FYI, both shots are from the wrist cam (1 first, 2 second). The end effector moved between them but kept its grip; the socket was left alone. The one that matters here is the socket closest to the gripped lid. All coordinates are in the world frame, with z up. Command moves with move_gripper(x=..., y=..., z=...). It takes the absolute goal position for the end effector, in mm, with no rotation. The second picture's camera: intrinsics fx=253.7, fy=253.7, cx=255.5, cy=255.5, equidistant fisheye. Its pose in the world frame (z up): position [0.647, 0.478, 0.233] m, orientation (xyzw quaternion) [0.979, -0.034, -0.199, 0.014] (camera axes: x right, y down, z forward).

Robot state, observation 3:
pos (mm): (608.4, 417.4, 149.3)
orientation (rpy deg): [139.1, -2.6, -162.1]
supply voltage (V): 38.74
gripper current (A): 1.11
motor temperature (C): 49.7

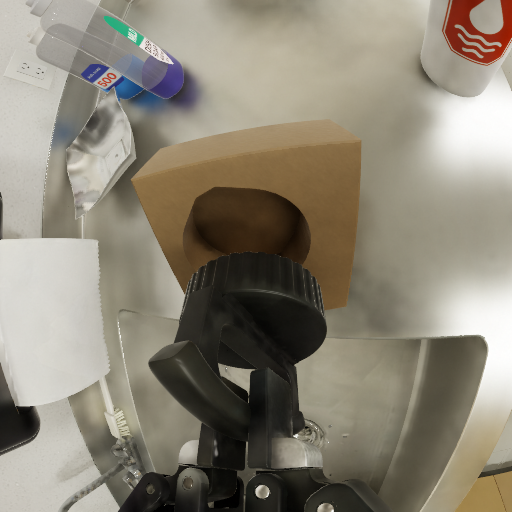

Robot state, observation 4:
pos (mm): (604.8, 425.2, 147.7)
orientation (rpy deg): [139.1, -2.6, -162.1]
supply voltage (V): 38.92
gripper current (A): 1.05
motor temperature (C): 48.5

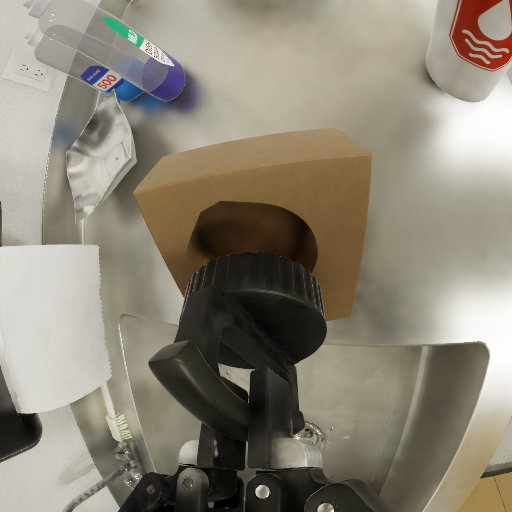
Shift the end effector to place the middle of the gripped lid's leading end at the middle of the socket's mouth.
move_gripper(x=601.6, y=446.4, z=137.3)
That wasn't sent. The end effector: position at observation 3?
(608.4, 417.4, 149.3)
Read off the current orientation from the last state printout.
[139.1, -2.6, -162.1]
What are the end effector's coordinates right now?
(604.8, 425.2, 147.7)
